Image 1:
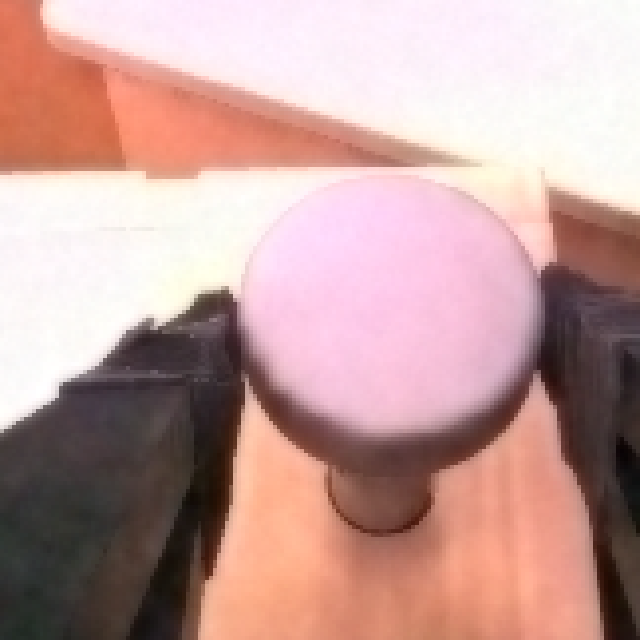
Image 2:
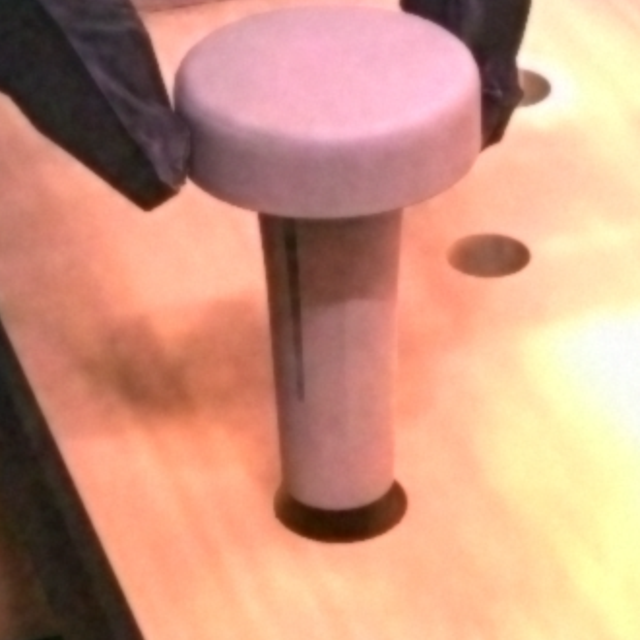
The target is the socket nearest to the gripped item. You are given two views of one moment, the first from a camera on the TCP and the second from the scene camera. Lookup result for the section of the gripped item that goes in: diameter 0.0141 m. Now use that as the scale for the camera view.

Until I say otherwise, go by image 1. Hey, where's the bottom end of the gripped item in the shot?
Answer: (379, 484)

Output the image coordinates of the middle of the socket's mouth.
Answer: (381, 480)

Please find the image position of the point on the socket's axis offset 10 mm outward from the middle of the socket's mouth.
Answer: (382, 452)

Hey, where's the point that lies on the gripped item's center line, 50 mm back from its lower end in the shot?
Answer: (389, 319)

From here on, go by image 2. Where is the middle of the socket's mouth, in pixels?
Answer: (340, 502)

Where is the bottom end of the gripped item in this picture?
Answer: (338, 478)

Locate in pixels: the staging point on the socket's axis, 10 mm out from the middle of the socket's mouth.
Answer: (339, 435)

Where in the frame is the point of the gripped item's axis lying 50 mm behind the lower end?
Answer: (327, 111)

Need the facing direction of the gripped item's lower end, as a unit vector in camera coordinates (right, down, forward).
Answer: [0.03, 0.81, 0.58]

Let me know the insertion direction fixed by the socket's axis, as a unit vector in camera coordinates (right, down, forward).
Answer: [0.01, 0.81, 0.59]

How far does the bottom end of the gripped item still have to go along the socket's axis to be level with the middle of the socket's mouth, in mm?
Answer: 2.3 mm

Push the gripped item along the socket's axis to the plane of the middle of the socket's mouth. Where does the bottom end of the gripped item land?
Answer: (338, 493)

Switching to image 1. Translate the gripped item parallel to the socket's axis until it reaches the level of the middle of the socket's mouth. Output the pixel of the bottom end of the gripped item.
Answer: (379, 490)

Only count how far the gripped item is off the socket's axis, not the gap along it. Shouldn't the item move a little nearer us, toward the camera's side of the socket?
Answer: No

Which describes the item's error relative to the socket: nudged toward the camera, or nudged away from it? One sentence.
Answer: It's nudged toward the camera.

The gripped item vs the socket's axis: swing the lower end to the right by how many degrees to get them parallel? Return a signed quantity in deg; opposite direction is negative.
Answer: 0.7

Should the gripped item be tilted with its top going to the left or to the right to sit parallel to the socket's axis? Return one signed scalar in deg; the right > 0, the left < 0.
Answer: -0.7
